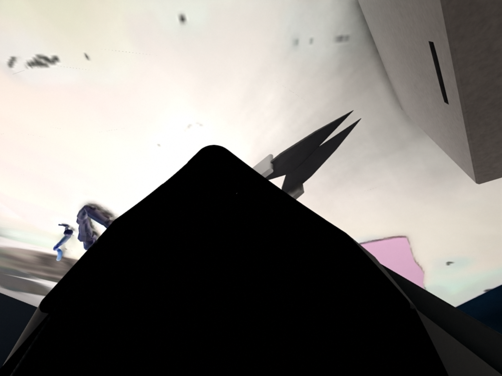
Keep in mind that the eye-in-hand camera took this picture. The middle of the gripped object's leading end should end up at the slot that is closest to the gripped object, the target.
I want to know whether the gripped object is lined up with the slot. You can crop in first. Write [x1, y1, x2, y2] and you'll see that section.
[190, 0, 460, 270]
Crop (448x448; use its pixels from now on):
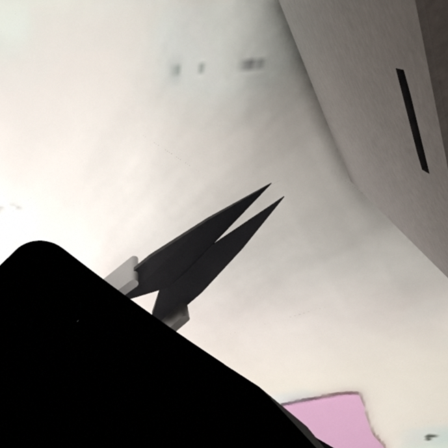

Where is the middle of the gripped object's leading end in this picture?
(278, 189)

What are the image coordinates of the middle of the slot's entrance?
(413, 124)

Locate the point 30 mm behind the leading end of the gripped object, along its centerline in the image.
(164, 283)

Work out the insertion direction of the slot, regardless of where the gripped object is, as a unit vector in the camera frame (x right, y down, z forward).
[0.72, -0.41, -0.56]

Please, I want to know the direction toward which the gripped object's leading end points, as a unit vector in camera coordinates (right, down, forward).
[0.60, -0.55, -0.58]

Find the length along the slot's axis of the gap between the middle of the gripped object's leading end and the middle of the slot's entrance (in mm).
19.3 mm

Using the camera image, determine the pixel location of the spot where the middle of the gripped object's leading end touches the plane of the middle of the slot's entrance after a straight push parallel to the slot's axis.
(407, 111)

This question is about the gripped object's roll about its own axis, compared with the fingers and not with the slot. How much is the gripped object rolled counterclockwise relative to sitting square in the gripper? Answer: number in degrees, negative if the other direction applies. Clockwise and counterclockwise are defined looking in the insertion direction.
-11.8

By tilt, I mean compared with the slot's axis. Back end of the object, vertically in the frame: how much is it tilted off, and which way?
10.3°, down

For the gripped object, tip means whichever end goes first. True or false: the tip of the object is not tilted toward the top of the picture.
False

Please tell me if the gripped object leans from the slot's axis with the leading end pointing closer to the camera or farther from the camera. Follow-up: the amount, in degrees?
Closer, 1.6°

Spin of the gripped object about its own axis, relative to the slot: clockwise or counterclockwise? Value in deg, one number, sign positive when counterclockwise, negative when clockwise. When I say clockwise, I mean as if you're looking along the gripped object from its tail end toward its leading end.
-5.2

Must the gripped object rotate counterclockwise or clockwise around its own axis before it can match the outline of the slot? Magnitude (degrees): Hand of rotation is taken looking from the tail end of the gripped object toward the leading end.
Counterclockwise, 5.2°
